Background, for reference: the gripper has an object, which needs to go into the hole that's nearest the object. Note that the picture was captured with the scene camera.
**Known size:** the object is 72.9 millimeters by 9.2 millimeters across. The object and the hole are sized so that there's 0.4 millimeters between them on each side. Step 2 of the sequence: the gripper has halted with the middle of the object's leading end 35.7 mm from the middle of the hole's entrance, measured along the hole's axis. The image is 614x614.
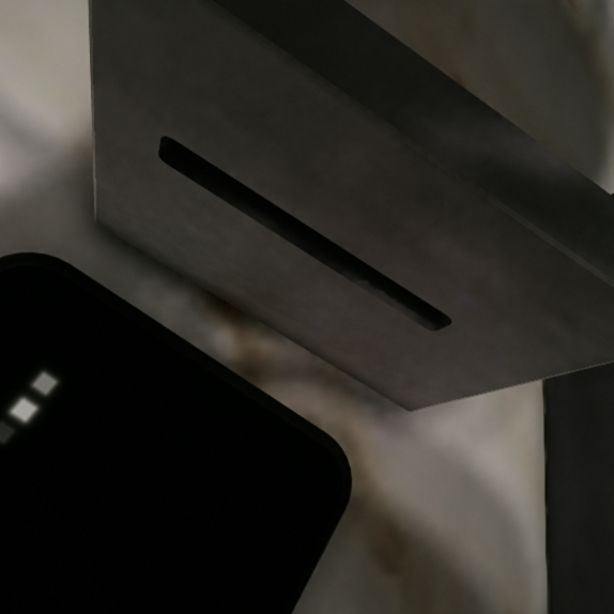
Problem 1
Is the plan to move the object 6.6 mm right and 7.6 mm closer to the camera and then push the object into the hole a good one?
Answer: Not yet. That move goes the wrong way. Tilt the object's tail end 3° right and 7° closer to the camera, pivoting on its leading end. Twist it 3° counterclockwise, as seen from its tail end. Shift the object 6.6 mm right and 7.6 mm farther from the camera. Then push it straight in.
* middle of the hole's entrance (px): (308, 240)
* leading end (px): (203, 354)
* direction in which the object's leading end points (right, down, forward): [0.50, -0.81, 0.32]
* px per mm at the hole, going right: 4.6
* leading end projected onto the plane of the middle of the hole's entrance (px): (291, 208)
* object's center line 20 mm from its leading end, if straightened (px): (140, 458)
